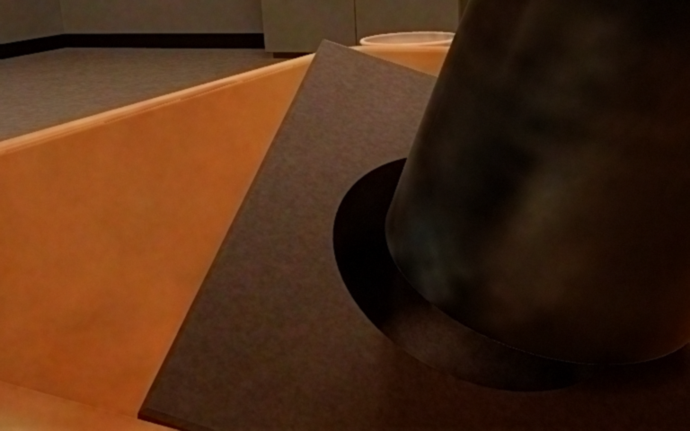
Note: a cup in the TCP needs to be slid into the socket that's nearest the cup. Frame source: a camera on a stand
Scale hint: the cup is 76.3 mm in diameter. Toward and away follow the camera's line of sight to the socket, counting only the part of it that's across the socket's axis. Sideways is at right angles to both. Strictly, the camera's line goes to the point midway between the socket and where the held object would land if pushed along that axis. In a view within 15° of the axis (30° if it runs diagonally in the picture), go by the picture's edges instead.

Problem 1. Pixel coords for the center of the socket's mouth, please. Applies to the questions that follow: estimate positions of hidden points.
(483, 259)
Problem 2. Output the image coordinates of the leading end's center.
(542, 254)
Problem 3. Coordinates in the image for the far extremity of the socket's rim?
(531, 176)
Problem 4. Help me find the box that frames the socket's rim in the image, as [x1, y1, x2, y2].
[332, 154, 631, 391]
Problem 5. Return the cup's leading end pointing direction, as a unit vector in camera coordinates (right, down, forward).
[-0.14, 0.82, 0.55]
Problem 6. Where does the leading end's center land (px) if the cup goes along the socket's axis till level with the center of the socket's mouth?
(526, 281)
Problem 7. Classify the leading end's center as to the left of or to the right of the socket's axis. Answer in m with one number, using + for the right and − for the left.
0.0117
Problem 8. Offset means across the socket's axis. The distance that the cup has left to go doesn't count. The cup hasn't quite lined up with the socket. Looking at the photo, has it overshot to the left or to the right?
It has overshot to the right.
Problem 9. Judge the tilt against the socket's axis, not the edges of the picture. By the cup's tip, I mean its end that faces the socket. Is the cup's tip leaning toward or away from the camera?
It's leaning toward the camera.
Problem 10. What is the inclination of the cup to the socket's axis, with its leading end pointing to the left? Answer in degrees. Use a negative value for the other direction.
-8.9
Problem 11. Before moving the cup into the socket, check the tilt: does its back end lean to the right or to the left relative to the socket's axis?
left
